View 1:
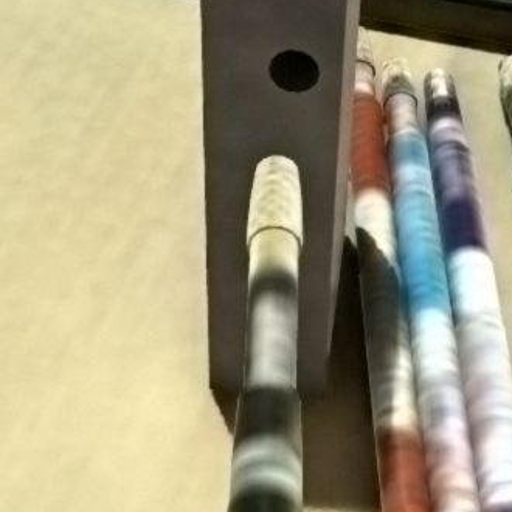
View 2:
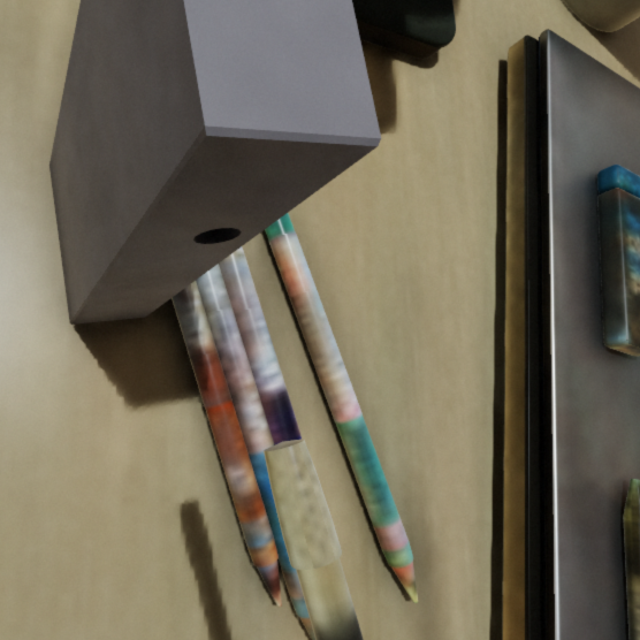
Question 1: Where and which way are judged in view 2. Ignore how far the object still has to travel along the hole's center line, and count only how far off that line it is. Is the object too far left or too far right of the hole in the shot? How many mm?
Right, 4.2 mm
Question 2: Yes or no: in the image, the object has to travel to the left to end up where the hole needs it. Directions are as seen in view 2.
Yes
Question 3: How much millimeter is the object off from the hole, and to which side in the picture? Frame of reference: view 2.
4.2 mm to the right
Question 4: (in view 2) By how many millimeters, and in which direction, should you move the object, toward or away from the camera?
6.2 mm away from the camera
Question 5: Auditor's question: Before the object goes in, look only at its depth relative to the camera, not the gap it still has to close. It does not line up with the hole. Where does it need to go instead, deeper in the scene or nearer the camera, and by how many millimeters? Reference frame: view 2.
Deeper in the scene, 6.2 mm
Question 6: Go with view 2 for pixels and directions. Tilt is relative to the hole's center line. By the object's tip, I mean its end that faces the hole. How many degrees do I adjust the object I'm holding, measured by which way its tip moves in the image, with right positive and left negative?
6°
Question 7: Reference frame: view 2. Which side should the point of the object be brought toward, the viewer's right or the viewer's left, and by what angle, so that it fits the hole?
The viewer's right, 6°
